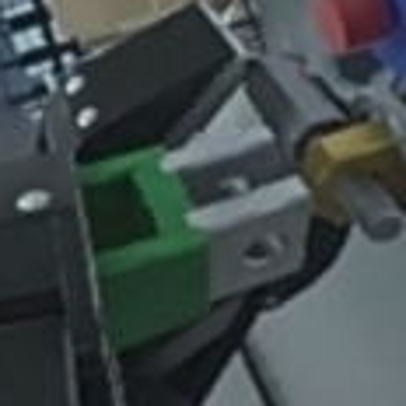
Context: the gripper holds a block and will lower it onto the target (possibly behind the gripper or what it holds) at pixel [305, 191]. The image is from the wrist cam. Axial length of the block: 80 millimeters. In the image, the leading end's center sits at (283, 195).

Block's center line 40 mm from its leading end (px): (96, 259)
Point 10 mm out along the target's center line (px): (259, 206)
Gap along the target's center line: 4.9 mm
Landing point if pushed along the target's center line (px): (306, 187)
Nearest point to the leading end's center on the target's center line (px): (282, 198)
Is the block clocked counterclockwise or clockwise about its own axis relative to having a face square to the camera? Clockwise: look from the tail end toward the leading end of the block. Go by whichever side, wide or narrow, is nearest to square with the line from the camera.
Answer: Counterclockwise
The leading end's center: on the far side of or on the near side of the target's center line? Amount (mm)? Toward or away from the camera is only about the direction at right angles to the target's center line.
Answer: Hard to tell from this view: somewhere between 11.0 mm to the near side and 2.0 mm to the far side. A closer look or another angle would help.
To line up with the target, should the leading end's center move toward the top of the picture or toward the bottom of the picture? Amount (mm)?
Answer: Down, 0.6 mm
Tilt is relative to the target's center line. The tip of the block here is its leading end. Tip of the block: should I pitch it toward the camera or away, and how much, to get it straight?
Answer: Toward, 7°
